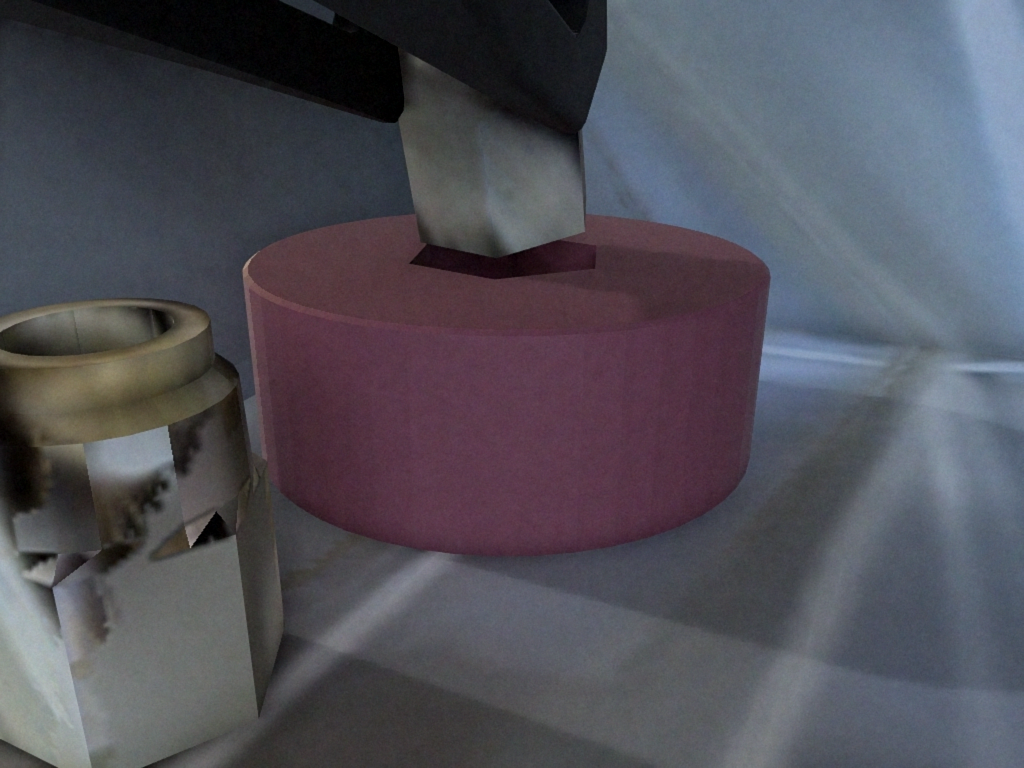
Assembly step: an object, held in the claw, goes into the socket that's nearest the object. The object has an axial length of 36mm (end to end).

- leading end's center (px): [506, 217]
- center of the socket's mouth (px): [507, 254]
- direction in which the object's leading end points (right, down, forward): [0.11, 0.83, 0.55]
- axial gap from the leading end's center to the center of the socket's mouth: 6 mm
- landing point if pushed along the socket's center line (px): [505, 254]
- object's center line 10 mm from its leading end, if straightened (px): [506, 155]
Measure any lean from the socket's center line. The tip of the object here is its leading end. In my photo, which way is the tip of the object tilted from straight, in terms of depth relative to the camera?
Away from the camera
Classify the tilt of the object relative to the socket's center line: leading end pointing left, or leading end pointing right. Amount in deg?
right, 7°
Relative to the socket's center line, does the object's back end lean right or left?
left
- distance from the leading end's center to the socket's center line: 0 mm
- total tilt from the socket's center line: 14°
